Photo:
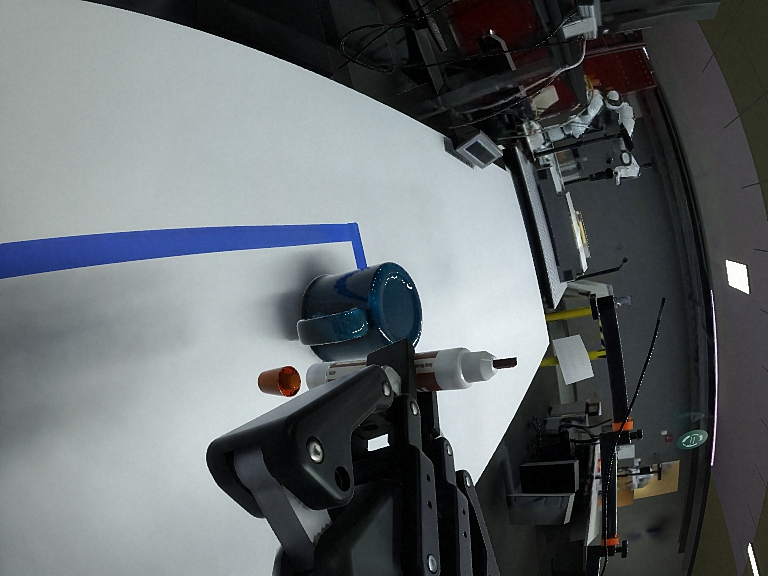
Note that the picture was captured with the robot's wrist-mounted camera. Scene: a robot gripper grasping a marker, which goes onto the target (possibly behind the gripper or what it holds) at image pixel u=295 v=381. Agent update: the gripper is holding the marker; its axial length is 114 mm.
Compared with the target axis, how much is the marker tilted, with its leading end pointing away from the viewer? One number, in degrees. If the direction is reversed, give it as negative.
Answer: 5.2
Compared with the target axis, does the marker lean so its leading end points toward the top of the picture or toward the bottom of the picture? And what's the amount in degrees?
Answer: 0.2° up
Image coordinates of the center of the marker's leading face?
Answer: [317, 379]
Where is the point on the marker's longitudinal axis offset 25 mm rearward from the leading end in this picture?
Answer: [350, 377]
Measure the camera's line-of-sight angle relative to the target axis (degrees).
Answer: 42.8
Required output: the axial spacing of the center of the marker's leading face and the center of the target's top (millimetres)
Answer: 18.7
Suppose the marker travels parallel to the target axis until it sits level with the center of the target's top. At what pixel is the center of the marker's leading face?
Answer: [295, 380]
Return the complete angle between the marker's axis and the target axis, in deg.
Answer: 5.2
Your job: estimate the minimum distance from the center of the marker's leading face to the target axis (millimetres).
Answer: 0.8
